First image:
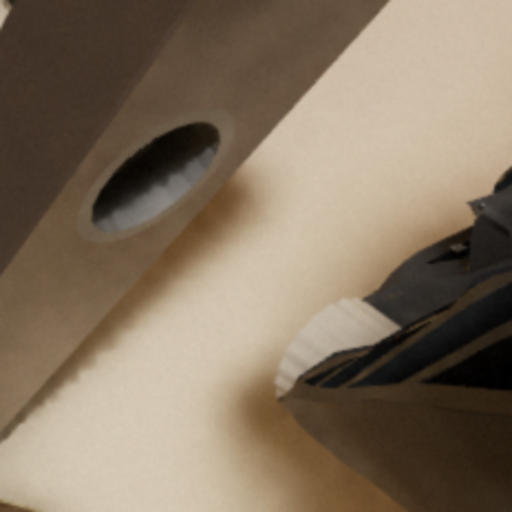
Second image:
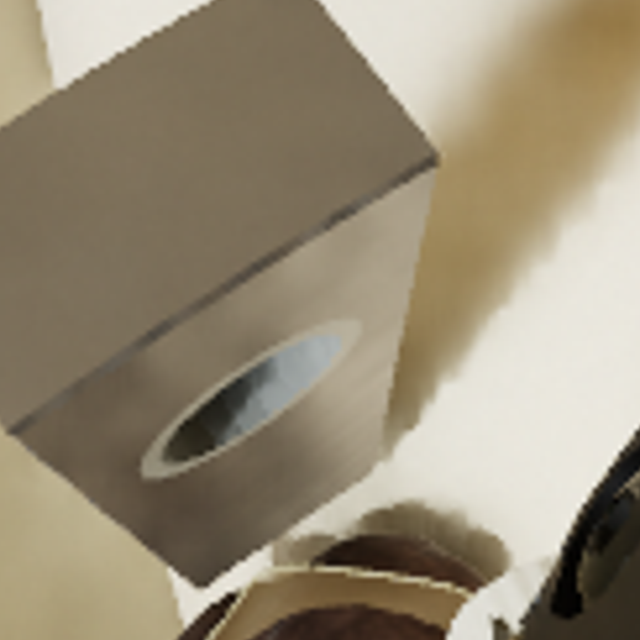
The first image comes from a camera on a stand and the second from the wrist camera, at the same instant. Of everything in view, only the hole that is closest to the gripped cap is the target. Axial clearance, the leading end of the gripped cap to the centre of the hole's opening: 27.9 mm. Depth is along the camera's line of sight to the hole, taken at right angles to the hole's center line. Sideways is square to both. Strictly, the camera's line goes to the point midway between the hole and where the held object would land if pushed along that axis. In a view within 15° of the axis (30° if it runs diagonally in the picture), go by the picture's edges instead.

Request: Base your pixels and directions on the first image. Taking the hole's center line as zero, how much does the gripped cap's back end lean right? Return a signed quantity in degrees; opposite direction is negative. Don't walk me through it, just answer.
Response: 16

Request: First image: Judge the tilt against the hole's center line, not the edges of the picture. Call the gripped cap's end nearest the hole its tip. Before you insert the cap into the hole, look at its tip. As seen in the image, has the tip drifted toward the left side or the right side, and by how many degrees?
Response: The left side, 16 degrees

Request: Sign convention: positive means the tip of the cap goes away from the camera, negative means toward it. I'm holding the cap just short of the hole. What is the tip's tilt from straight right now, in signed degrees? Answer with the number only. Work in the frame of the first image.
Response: 21

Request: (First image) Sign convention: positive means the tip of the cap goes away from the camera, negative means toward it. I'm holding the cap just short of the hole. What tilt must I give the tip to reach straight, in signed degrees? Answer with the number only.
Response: -21

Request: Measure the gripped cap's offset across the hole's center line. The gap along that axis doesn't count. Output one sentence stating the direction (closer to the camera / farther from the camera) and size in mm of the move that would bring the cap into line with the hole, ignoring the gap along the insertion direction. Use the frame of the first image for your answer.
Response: Move it 9 mm closer to the camera.
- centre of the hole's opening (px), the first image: (155, 180)
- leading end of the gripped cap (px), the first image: (322, 354)
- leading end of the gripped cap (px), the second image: (529, 604)
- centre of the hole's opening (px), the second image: (251, 400)
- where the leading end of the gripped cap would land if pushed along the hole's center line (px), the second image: (344, 341)
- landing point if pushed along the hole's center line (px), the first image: (196, 183)

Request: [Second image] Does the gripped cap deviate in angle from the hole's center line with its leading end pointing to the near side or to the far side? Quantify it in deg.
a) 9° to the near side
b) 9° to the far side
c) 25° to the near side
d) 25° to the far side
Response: d
